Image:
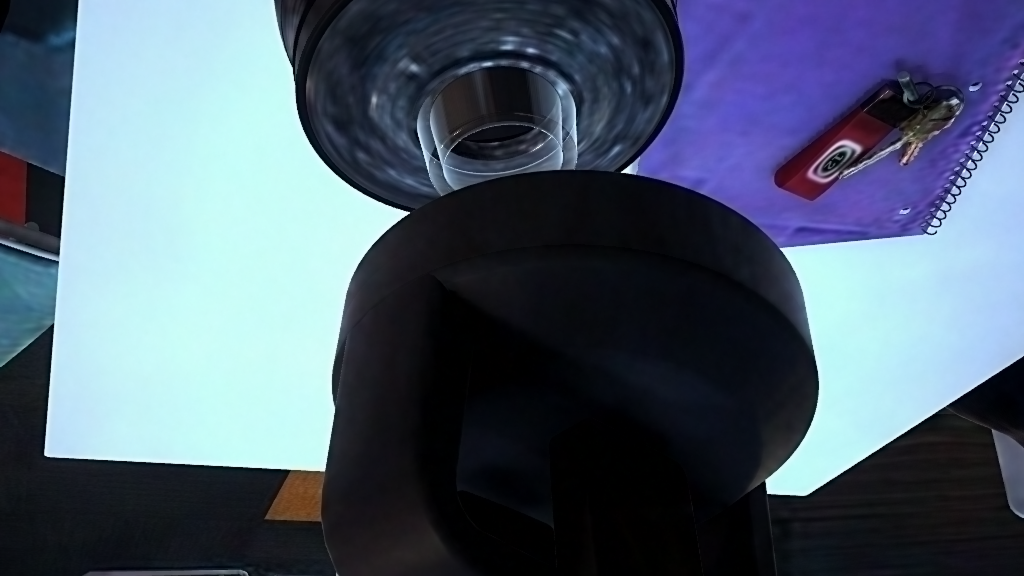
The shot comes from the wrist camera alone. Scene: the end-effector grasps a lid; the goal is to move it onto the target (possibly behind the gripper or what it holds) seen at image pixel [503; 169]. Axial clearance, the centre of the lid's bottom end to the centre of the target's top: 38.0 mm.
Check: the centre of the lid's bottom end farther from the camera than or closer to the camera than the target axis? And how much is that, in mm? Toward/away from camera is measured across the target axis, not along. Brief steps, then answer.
Leading end at (571, 338), target at (503, 169)
Gap along the axis ≈ 38.0 mm
Pushed straight on, it lands at (540, 165)
Its miss has a component of 3.0 px farther from the camera
Scale that way ≈ 3.47 px/mm
Offset = 3.0 / 3.47 = 0.9 mm
Answer: 0.9 mm farther
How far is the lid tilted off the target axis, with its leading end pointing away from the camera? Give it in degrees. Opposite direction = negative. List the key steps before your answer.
If it were straight, the lid would be seen about 60° from end-on
It's seen about 52° from end-on
Its rear end leans 60 - 52 = 8° closer to the camera, so its leading end points farther from the camera
Answer: +8
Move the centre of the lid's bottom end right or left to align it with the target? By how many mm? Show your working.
Leading end at (571, 338), target at (503, 169)
Gap along the axis ≈ 38.0 mm
Pushed straight on, it lands at (540, 165)
Its miss has a component of 36.5 px right
Scale that way ≈ 5.32 px/mm
Offset = 36.5 / 5.32 = 6.9 mm
Answer: 6.9 mm left
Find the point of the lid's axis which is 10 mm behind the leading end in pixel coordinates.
(571, 387)
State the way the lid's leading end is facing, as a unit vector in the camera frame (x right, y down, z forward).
[0.04, -0.75, 0.66]
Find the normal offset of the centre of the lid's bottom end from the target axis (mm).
6.9
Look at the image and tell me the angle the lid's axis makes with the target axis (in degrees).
12
